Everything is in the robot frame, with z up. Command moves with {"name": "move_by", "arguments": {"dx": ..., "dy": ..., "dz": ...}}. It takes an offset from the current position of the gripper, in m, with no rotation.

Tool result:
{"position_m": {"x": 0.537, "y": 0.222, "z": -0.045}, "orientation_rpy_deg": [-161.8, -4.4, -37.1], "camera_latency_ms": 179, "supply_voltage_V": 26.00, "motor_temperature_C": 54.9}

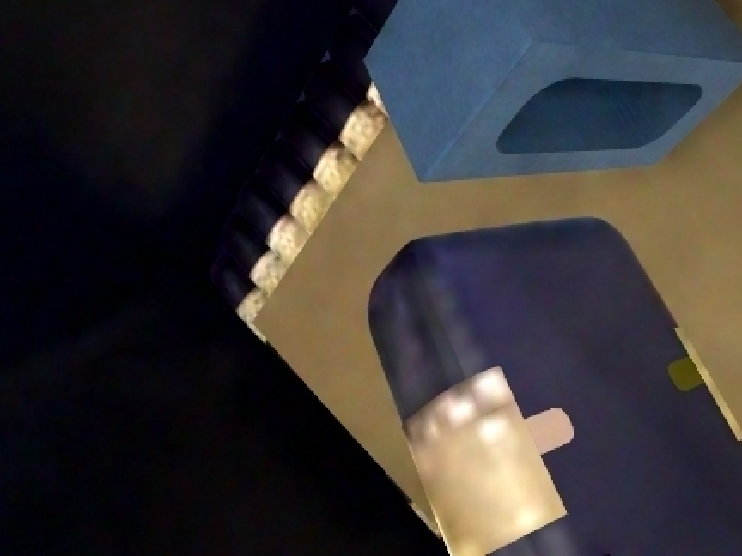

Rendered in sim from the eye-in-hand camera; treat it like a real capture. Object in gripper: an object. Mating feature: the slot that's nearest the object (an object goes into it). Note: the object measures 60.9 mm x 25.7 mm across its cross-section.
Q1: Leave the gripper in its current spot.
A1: {"name": "move_by", "arguments": {"dx": 0.000, "dy": 0.000, "dz": 0.000}}

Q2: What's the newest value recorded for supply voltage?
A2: 26.00 V
